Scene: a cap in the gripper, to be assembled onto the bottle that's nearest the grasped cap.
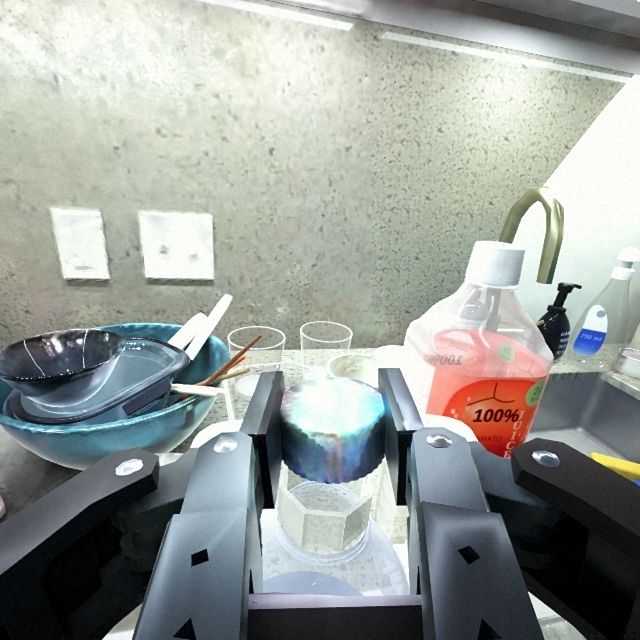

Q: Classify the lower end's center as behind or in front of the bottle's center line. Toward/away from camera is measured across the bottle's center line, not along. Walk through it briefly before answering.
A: Lower end at (332, 444), bottle at (326, 476)
Gap along the axis ≈ 3.4 mm
Pushed straight on, it lands at (331, 453)
Its miss has a component of 23.9 px away from the viewer
Scale that way ≈ 2.36 px/mm
Offset = 23.9 / 2.36 = 10.1 mm
Answer: behind
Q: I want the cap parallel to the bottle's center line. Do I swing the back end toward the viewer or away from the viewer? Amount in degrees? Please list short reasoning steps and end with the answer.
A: If it were straight, the cap would be seen about 50° from end-on
It's seen about 52° from end-on
Its back end leans 52 - 50 = 2° away from the viewer, so its lower end points toward the viewer
Answer: 2 degrees toward
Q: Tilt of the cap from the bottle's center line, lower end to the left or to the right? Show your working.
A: Lower end at (332, 444)
10 mm back along its center line: (331, 417)
If it were straight, that would be at (335, 418)
The difference has a component of 3.6 px to the left
At about 3.25 px/mm, that's 3.6 / 3.25 = 1.1 mm
Its back end leans asin(1.1 / 10) = 6° that way, so its lower end points to the right
Answer: right
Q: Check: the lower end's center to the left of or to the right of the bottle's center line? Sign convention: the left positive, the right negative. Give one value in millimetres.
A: -0.7
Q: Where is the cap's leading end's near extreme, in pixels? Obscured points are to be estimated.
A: (327, 485)
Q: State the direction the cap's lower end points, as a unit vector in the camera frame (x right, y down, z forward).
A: [0.03, 0.95, 0.32]
